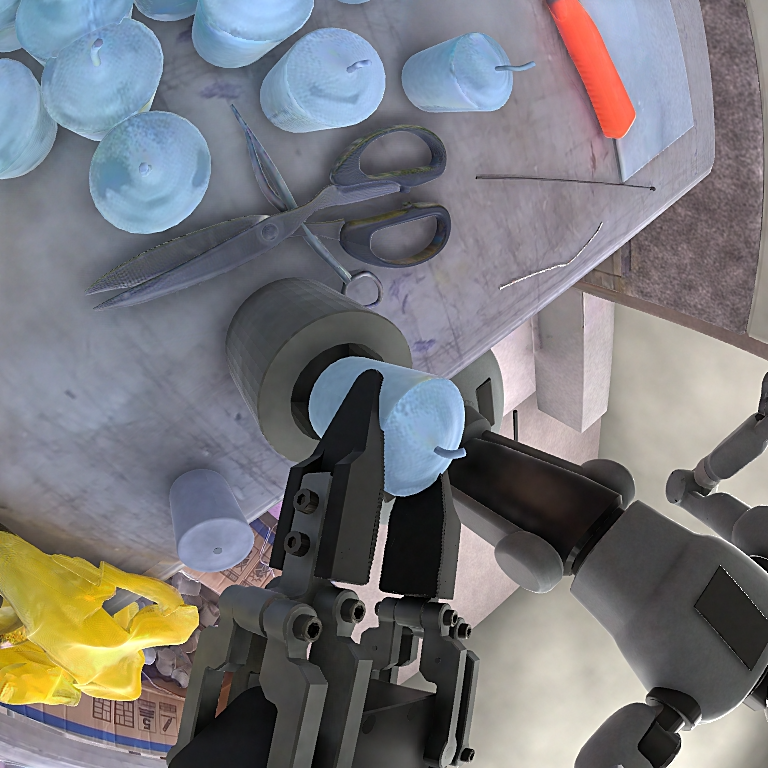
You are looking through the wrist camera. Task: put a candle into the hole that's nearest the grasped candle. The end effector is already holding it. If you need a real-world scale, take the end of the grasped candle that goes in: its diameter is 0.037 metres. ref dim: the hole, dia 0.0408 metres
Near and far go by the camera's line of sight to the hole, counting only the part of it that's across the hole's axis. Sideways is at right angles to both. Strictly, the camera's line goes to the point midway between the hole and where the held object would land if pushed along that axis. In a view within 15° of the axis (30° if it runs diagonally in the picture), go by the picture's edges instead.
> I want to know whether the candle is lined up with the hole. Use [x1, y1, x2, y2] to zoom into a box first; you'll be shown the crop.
[220, 290, 490, 560]
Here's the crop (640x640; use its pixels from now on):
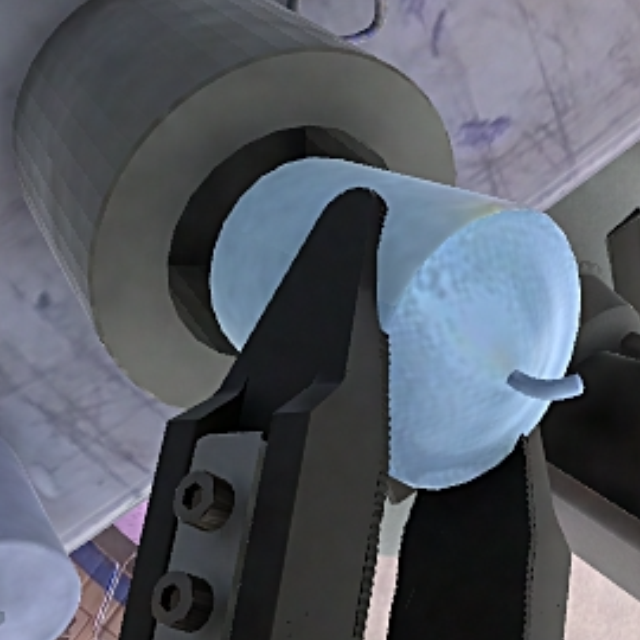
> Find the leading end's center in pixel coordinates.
[298, 260]
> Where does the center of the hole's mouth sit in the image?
[289, 248]
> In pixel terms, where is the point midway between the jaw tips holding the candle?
[433, 260]
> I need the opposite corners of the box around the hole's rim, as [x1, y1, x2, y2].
[167, 125, 399, 359]
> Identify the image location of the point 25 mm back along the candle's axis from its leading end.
[404, 313]
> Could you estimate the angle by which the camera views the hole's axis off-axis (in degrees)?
40°
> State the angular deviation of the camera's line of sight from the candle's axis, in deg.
40°
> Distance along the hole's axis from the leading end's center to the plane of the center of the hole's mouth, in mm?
3.6 mm
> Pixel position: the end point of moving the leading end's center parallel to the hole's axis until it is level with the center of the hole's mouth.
[288, 250]
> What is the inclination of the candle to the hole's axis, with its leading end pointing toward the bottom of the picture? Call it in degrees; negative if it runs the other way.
11
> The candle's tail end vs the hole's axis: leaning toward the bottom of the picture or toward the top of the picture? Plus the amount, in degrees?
up, 11°
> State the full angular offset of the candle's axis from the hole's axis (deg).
12°
